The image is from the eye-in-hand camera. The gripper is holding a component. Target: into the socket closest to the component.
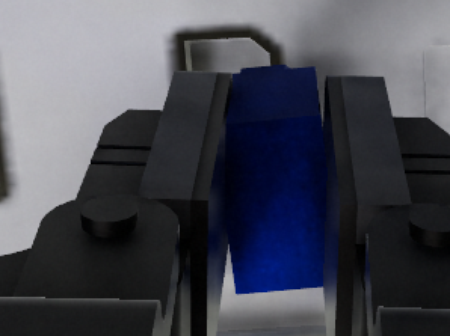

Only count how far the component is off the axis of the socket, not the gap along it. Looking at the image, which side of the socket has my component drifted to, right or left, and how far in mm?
Right, 6.1 mm
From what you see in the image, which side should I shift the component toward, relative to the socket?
The left
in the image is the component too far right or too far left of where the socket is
too far right
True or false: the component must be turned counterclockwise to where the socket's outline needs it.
False
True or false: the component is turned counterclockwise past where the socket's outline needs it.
True
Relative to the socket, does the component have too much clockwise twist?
No.
